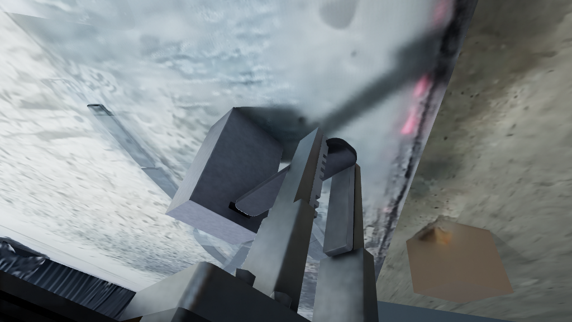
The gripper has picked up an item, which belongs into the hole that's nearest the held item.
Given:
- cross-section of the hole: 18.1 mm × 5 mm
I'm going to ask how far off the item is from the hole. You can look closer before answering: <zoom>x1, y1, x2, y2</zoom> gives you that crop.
<zoom>210, 160, 310, 260</zoom>
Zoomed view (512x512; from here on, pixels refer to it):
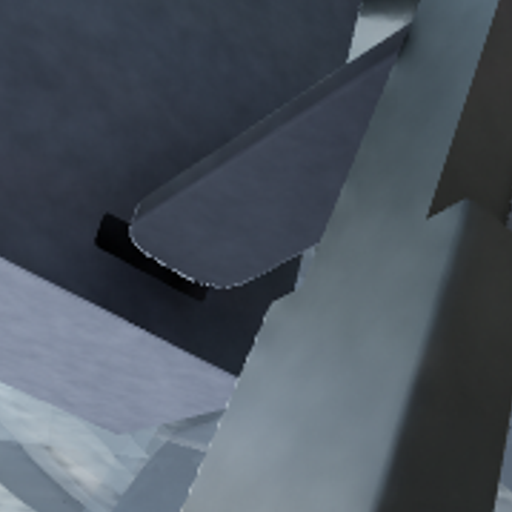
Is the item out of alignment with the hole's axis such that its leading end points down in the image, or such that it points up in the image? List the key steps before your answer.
Leading end at [170, 254]
30 mm back along its center line: [307, 175]
If it were straight, that would be at [322, 194]
The difference has a component of 23.2 px up in the image
At about 8.83 px/mm, that's 23.2 / 8.83 = 2.6 mm
Its back end leans asin(2.6 / 30) = 5° that way, so its leading end points down in the image
Answer: down
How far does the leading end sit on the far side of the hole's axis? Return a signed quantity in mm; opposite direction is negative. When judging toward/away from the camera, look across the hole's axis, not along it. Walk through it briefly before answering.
Leading end at [170, 254], hole at [155, 258]
Gap along the axis ≈ 3.3 mm
Pushed straight in, it lands at [155, 260]
Its miss has a component of 0.5 px closer to the camera
Scale that way ≈ 6.29 px/mm
Offset = 0.5 / 6.29 = 0.1 mm
Answer: -0.1
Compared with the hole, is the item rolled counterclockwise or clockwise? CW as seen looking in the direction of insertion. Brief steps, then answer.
Across its leading end, its midline runs from [129, 231] to [209, 277]
Matched to the hole, that would run from [128, 234] to [210, 274]
So it's rolled about 4° clockwise
Answer: clockwise
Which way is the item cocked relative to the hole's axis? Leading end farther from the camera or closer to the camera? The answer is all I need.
farther
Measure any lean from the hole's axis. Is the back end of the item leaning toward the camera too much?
Yes
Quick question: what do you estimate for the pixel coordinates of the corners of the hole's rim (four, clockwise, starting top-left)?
[105, 210], [213, 270], [203, 304], [93, 244]
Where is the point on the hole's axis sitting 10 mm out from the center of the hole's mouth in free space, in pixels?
[200, 240]
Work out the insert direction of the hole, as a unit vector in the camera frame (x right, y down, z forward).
[-0.69, 0.36, 0.62]
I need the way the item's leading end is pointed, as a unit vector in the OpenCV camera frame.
[-0.64, 0.43, 0.64]
